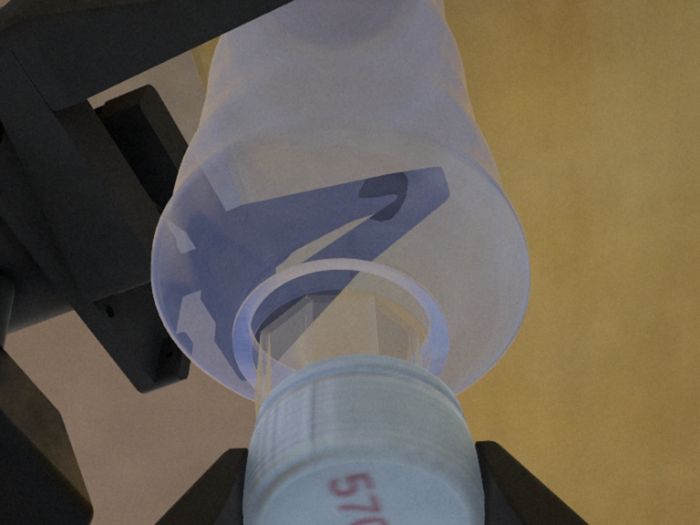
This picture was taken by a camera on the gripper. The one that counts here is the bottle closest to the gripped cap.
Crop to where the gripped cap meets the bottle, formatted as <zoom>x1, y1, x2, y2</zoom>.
<zoom>170, 145, 550, 525</zoom>
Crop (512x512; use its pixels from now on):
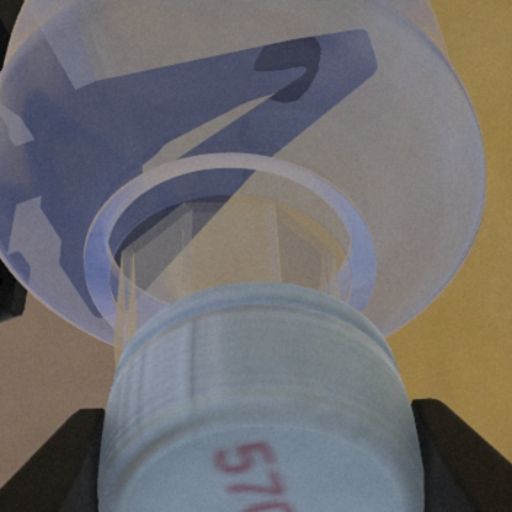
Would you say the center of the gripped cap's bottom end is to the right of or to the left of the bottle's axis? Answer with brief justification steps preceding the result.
Leading end at (256, 389), bottle at (229, 372)
Gap along the axis ≈ 1.9 mm
Pushed straight on, it lands at (255, 376)
Its miss has a component of 25.8 px to the right
Scale that way ≈ 8.78 px/mm
Offset = 25.8 / 8.78 = 2.9 mm
Answer: Right
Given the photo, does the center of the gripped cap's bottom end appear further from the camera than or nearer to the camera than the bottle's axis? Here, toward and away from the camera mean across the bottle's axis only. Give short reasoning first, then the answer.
Leading end at (256, 389), bottle at (229, 372)
Gap along the axis ≈ 1.9 mm
Pushed straight on, it lands at (255, 376)
Its miss has a component of 4.3 px further from the camera
Scale that way ≈ 6.01 px/mm
Offset = 4.3 / 6.01 = 0.7 mm
Answer: Further
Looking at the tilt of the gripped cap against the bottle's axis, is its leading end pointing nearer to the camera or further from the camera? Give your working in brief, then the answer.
If it were straight, the gripped cap would be seen about 48° from end-on
It's seen about 45° from end-on
Its tail end leans 48 - 45 = 3° nearer to the camera, so its leading end points further from the camera
Answer: Further
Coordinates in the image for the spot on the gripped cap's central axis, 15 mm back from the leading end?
(261, 495)
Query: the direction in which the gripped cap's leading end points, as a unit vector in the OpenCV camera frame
[-0.02, -0.54, 0.84]
